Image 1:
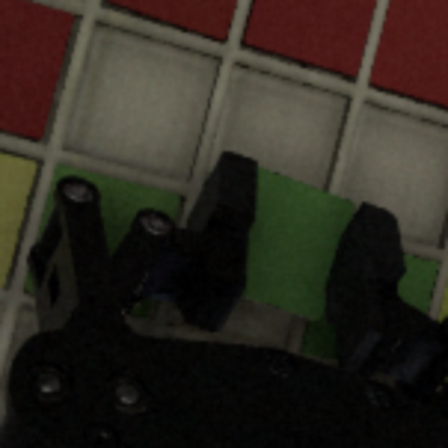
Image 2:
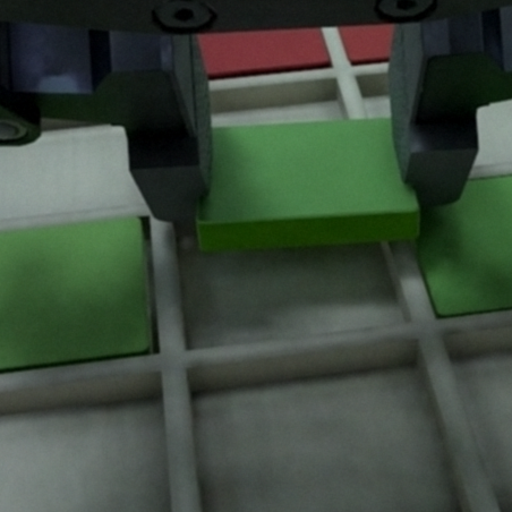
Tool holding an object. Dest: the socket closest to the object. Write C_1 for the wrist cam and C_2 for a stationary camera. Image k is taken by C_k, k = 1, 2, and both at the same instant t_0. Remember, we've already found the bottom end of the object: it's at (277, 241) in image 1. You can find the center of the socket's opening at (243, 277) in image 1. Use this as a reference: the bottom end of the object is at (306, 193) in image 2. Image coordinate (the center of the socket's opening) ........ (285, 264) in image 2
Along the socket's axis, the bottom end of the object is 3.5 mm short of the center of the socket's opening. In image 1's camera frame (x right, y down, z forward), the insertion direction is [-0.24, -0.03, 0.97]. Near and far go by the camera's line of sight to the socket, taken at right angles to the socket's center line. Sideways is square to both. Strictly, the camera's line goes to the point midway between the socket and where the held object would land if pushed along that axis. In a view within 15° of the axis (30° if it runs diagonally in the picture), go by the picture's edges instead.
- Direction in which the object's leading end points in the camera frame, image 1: [-0.28, 0.09, 0.96]
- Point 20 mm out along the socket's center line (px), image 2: (271, 112)

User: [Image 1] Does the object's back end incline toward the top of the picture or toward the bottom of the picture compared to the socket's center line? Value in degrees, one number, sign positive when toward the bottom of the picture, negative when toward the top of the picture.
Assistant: -7
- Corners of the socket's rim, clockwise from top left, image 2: (169, 212), (372, 189), (413, 322), (182, 351)

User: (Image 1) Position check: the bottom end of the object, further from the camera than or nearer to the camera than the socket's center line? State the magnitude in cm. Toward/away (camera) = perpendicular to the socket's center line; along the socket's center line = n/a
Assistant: Further, 0.2 cm

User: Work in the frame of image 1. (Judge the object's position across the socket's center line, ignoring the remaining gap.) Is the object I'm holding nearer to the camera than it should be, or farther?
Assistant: It's farther than it should be.
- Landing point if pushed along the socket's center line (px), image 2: (307, 217)
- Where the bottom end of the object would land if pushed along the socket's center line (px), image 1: (272, 240)

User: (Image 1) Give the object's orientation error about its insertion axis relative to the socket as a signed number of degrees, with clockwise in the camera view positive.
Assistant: 5°

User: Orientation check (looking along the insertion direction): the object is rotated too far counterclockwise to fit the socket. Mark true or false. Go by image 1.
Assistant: False
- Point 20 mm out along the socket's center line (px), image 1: (267, 292)

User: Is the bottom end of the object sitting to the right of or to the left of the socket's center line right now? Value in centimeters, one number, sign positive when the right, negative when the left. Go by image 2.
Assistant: 0.3

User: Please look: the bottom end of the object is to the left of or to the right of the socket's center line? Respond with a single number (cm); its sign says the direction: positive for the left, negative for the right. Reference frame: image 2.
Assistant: -0.3
